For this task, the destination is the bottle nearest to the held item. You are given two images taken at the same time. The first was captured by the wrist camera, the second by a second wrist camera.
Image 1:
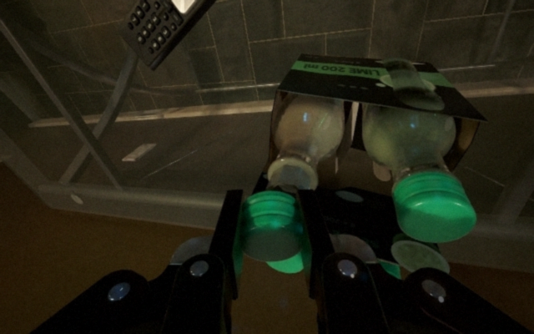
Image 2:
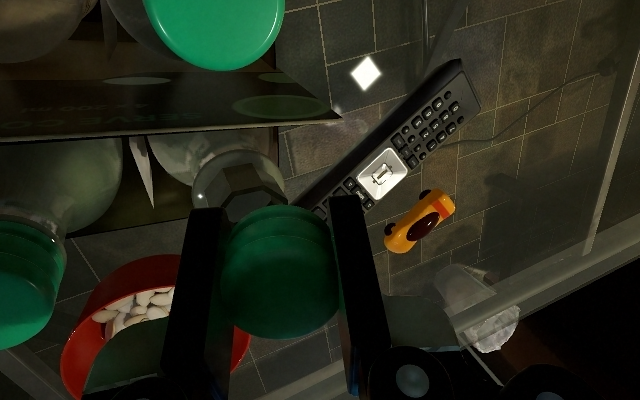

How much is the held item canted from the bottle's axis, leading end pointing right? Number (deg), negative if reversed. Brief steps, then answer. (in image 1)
Leading end at [270, 211]
10 mm back along its center line: [270, 230]
If it were straight, that would be at [264, 229]
The difference has a component of 6.9 px right
At about 2.52 px/mm, that's 6.9 / 2.52 = 2.7 mm
Its tail end leans asin(2.7 / 10) = 16° that way, so its leading end points left
Answer: -16

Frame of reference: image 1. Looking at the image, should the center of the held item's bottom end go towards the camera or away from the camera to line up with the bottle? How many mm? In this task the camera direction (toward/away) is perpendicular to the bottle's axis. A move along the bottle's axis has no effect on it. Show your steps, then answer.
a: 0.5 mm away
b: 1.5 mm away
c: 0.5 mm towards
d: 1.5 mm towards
Image 1: leading end at [270, 211], bottle at [285, 199]
Image 2: leading end at [281, 249], bottle at [253, 221]
Let g be the gap along the axis, d the offset away from image 1's camera, and s the offset to the right in image 1
s ≈ -4.5 mm
In image 1 it looks 6.8 mm out along the axis: 0.73 g + 0.69 d + 0.02 s = 6.8
In image 2 it looks 9.0 mm out along the axis: 0.58 g - 0.74 d - 0.34 s = 9.0
Solving: g = 10.9 mm, d = -1.5 mm
Answer: b
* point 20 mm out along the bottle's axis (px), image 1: [274, 233]
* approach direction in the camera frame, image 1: [0.28, -0.59, 0.75]
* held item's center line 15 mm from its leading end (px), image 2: [282, 293]
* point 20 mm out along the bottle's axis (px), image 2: [274, 270]
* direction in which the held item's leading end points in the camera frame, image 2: [-0.10, -0.50, 0.86]
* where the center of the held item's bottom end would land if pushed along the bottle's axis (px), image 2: [269, 225]
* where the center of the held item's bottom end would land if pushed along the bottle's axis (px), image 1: [277, 193]

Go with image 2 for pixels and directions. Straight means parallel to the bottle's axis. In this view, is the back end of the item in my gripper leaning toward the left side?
Yes

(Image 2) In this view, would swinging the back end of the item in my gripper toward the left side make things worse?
Yes

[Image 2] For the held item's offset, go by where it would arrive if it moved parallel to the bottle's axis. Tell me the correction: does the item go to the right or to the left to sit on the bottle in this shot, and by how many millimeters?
To the left, 3.4 millimeters

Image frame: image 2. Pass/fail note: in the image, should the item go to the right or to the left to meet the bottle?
To the left

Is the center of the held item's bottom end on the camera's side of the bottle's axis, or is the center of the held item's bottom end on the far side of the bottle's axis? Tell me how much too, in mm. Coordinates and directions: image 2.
far side, 3.3 mm

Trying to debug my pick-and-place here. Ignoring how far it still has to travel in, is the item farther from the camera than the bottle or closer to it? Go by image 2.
Farther
